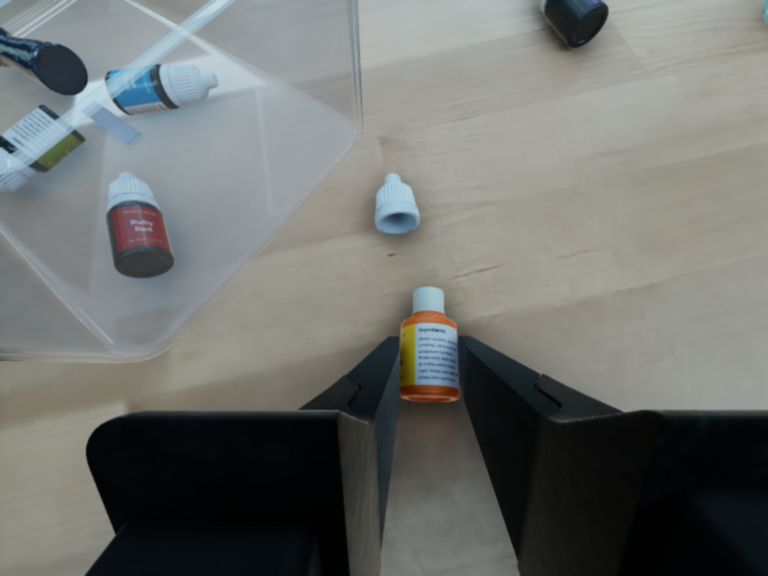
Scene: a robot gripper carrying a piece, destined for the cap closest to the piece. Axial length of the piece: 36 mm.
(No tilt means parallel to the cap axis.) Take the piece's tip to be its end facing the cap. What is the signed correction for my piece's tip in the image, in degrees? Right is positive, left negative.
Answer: -7.3°
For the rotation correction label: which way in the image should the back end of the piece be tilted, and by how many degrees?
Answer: Right, 7.3°
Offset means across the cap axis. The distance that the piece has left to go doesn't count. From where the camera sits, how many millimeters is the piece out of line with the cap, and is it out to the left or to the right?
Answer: 8 mm, to the right
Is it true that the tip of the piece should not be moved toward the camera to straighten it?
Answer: No
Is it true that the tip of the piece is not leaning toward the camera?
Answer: Yes
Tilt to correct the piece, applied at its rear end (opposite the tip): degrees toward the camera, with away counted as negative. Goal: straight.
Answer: -6.0°
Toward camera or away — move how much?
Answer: 2 mm toward the camera.
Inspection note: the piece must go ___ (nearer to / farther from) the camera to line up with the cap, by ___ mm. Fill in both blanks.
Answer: Nearer to, 2 mm
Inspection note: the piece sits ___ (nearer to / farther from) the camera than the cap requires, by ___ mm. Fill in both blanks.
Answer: Farther from, 2 mm
